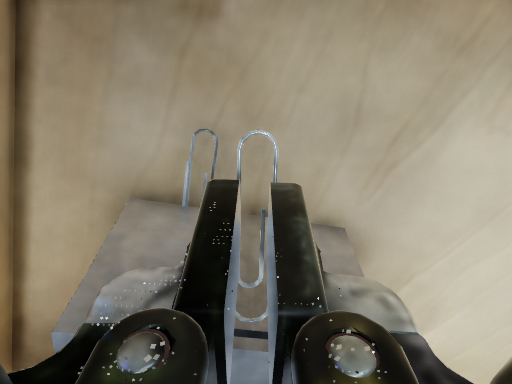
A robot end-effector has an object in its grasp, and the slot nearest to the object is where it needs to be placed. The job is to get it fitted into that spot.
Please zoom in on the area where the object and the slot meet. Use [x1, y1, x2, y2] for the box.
[150, 194, 340, 384]
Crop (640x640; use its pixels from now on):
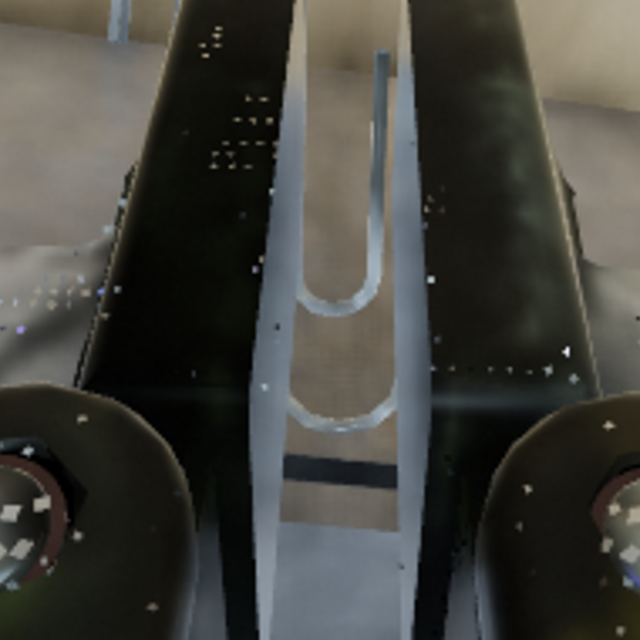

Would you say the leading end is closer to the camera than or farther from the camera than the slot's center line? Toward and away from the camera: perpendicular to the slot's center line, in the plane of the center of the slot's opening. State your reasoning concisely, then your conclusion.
Leading end at (339,433), slot at (332,471)
Gap along the axis ≈ 1.5 mm
Pushed straight in, it lands at (336,446)
Its miss has a component of 24.6 px farther from the camera
Scale that way ≈ 11.13 px/mm
Offset = 24.6 / 11.13 = 2.2 mm
Answer: Farther

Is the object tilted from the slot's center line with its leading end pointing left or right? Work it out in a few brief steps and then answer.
Leading end at (339,433)
30 mm back along its center line: (349,63)
If it were straight, that would be at (419,122)
The difference has a component of 86.9 px left
At about 15.15 px/mm, that's 86.9 / 15.15 = 5.7 mm
Its back end leans asin(5.7 / 30) = 11° that way, so its leading end points right
Answer: Right

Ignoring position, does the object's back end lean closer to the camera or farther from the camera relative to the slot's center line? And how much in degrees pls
12° farther
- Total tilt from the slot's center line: 17°
